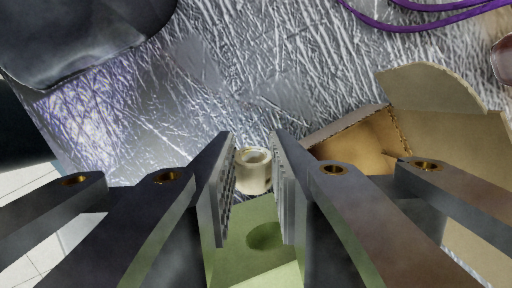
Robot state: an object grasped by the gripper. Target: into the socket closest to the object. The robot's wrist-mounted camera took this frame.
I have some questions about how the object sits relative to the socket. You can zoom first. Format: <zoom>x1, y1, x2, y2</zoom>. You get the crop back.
<zoom>180, 118, 350, 288</zoom>
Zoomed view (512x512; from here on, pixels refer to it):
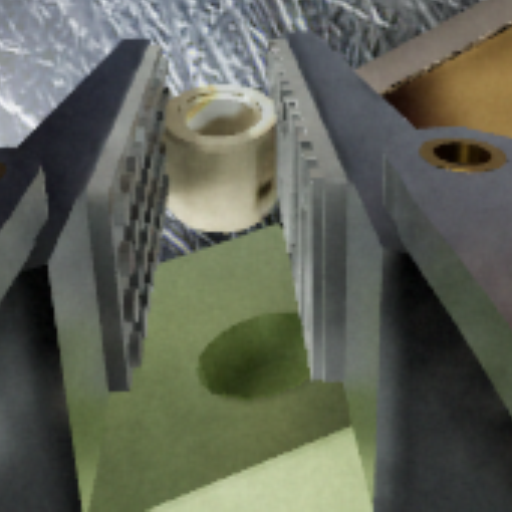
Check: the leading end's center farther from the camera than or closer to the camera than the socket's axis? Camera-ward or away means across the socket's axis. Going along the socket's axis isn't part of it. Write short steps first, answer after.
Leading end at [222, 195], socket at [264, 351]
Gap along the axis ≈ 26.3 mm
Pushed straight in, it lands at [260, 335]
Its miss has a component of 16.0 px farther from the camera
Scale that way ≈ 3.29 px/mm
Offset = 16.0 / 3.29 = 4.9 mm
So: farther
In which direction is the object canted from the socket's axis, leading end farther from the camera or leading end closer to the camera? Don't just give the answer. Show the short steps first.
If it were straight, the object would be seen about 72° from end-on
It's seen about 50° from end-on
Its tail end leans 72 - 50 = 22° closer to the camera, so its leading end points farther from the camera
So: farther
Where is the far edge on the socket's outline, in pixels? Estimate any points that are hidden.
[254, 316]
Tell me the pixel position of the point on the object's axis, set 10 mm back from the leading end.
[220, 146]
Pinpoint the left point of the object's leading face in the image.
[165, 203]
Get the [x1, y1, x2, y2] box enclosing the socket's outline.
[197, 312, 332, 399]
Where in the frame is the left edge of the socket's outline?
[196, 371]
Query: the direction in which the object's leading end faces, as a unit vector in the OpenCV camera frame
[0.02, 0.87, 0.49]
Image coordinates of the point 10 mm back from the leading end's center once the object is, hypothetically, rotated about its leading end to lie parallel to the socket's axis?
[206, 139]
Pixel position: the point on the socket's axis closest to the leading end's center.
[223, 205]
